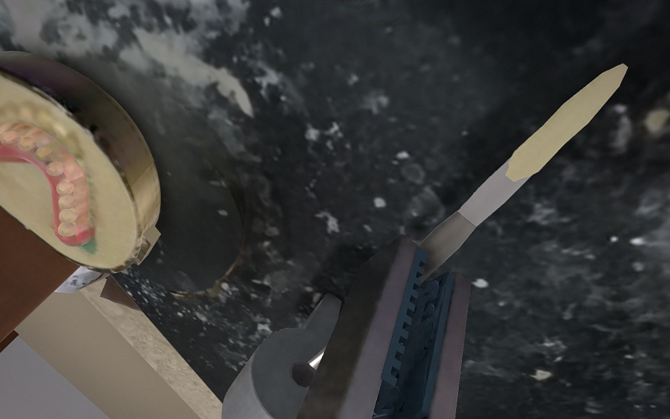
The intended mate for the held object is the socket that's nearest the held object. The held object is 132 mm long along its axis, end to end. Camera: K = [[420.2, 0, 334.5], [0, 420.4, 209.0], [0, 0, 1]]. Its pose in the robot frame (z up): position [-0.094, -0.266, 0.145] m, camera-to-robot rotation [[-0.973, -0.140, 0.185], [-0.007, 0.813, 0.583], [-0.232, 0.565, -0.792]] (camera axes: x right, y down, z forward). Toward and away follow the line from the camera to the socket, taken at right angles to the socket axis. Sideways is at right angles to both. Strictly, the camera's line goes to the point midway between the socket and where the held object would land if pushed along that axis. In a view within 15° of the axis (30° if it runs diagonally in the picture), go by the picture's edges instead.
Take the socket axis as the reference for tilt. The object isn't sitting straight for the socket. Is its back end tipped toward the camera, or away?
Away

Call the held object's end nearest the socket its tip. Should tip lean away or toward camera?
away

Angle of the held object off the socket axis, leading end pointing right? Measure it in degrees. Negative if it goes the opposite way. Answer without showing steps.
-2
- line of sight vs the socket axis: 33°

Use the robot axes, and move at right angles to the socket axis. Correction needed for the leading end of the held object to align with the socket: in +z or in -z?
-z
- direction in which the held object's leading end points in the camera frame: [-0.57, 0.70, 0.43]
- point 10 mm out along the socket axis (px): (312, 364)

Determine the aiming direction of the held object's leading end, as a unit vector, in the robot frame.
[0.54, 0.82, 0.18]
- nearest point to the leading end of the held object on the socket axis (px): (325, 350)
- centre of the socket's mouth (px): (302, 375)

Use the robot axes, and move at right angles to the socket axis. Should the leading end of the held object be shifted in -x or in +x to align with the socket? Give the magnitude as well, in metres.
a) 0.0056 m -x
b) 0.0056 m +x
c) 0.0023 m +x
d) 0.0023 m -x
d

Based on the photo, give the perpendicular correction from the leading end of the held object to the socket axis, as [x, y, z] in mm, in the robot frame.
[-2.3, 1.1, -8.6]

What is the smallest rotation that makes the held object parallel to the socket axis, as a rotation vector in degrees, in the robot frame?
[-9, 5, 7]

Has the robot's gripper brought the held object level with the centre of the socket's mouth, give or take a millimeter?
no

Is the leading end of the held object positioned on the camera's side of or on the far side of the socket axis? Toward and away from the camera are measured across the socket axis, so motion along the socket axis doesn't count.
camera's side

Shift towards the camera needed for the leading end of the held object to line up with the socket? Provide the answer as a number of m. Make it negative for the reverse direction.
-0.0089
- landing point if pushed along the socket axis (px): (291, 391)
